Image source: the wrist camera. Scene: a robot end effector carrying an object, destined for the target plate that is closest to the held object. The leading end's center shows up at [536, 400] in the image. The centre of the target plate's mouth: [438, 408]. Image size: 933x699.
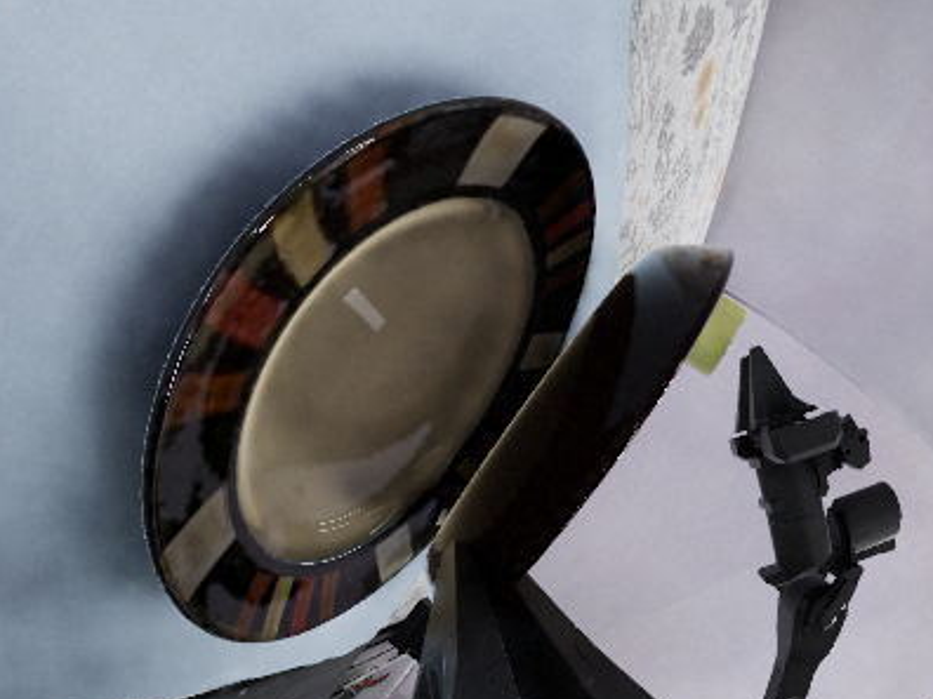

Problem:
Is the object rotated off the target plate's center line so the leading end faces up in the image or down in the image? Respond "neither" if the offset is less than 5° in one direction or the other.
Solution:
neither
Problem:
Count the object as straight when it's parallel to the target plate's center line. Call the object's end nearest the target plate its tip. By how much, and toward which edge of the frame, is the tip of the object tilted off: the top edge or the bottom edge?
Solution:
2° toward the top edge
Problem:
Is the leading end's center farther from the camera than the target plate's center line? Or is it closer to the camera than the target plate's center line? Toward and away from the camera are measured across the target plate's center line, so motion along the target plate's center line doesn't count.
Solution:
Farther
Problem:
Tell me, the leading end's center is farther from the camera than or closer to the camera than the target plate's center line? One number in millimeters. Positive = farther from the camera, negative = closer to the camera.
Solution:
30.4
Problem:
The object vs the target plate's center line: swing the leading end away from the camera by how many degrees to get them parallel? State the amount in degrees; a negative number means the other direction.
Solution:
12
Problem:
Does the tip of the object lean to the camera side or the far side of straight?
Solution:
It leans to the camera side, by 12°.
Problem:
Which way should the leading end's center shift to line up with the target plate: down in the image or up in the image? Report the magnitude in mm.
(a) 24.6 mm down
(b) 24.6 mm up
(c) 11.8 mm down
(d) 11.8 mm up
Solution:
a
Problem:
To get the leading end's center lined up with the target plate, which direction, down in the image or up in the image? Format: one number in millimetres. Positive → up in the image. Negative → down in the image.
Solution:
-24.6
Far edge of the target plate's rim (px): [506, 439]
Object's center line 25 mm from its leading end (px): [584, 435]
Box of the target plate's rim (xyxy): [161, 114, 592, 628]
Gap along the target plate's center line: 21.9 mm
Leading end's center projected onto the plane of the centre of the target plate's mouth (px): [495, 373]
